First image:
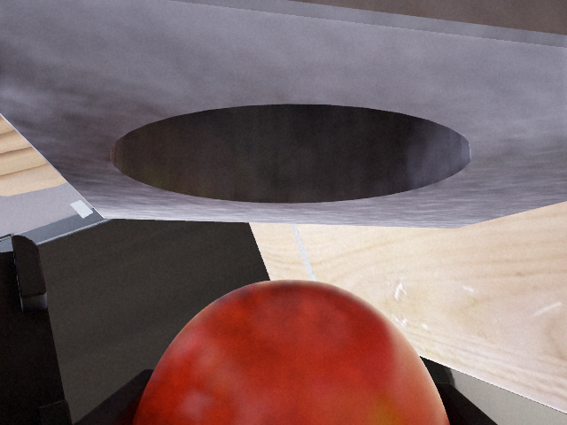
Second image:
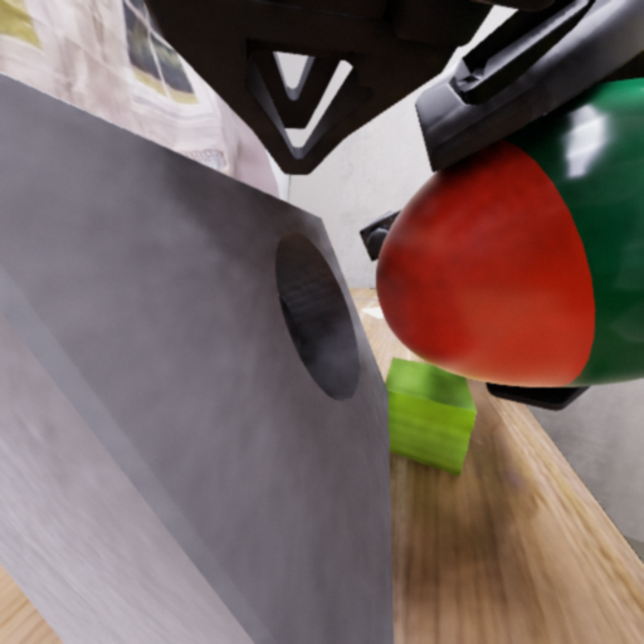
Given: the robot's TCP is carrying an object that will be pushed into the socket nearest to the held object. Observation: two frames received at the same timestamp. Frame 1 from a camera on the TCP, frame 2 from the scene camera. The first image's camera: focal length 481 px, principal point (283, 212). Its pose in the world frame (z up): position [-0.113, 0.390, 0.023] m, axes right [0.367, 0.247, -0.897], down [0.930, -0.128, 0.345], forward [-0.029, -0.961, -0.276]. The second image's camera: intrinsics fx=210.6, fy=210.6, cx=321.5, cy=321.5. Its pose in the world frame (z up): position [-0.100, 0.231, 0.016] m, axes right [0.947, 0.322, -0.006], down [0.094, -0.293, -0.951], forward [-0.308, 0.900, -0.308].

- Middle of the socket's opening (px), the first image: (290, 170)
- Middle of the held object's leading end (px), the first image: (290, 279)
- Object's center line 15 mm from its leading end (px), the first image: (290, 358)
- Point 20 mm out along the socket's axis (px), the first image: (290, 279)
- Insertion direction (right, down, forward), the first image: [0.00, -0.99, 0.17]
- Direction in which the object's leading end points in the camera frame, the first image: [0.00, -0.98, 0.17]
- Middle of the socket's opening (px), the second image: (328, 313)
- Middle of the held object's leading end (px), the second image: (381, 307)
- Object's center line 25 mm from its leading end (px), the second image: (472, 277)
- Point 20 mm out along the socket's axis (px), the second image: (380, 295)
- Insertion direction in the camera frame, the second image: [-0.88, 0.29, 0.37]
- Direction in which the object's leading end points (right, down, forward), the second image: [-0.88, 0.30, 0.37]
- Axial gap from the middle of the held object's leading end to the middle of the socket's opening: 19.7 mm
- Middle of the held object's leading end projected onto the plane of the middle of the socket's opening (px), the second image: (324, 325)
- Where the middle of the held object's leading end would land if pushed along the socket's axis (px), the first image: (290, 181)
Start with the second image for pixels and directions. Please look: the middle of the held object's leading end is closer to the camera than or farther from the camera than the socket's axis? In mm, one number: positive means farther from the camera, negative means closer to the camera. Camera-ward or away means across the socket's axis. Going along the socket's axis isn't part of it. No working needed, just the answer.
-8.0
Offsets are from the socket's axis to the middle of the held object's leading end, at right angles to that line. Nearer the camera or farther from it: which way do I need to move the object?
Farther from it.
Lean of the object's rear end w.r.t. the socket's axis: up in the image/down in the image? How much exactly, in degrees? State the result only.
0 deg
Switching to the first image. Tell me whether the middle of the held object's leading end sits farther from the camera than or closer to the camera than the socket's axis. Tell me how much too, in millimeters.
8.8 mm farther
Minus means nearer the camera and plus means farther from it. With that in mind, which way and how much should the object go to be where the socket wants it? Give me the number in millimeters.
-8.8 mm
